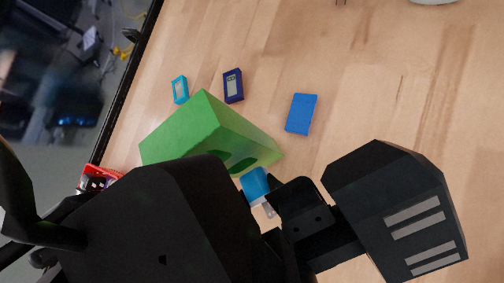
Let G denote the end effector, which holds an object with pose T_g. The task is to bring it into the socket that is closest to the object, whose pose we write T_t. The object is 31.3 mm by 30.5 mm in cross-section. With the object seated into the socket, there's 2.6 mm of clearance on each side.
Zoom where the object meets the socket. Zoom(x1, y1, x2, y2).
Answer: zoom(200, 130, 300, 230)
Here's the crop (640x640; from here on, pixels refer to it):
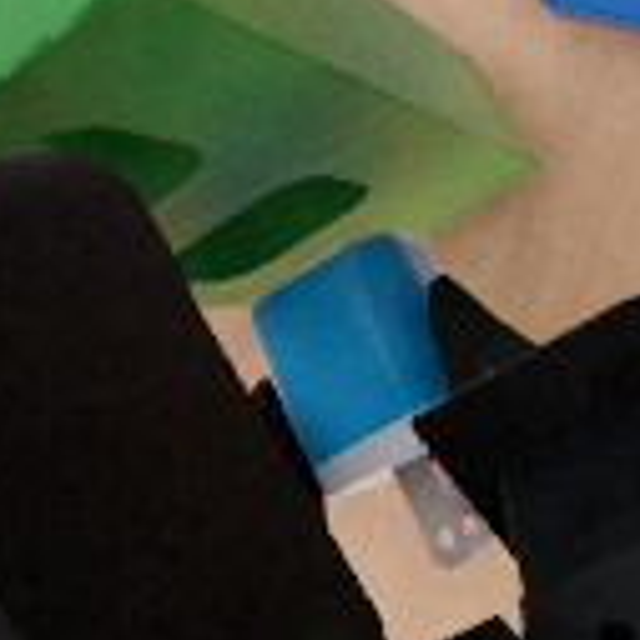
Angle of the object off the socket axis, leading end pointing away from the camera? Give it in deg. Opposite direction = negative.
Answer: 2
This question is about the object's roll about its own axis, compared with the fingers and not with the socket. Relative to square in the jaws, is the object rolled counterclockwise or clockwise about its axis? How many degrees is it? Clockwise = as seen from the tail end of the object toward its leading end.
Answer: Counterclockwise, 2°
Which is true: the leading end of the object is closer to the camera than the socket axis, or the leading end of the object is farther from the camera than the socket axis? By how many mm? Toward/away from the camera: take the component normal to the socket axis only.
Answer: Unclear from this view: somewhere between 0.0 mm and 14.0 mm farther. A closer look or another angle would help.
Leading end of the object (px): (333,269)
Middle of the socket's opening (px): (266,233)
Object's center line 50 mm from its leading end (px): (468,550)
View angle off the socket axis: 75°
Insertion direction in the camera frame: [-0.45, -0.81, 0.37]
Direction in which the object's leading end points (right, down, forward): [-0.42, -0.81, 0.41]
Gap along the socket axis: 10.7 mm
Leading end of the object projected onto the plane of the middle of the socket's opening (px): (307,217)
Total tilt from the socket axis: 3°
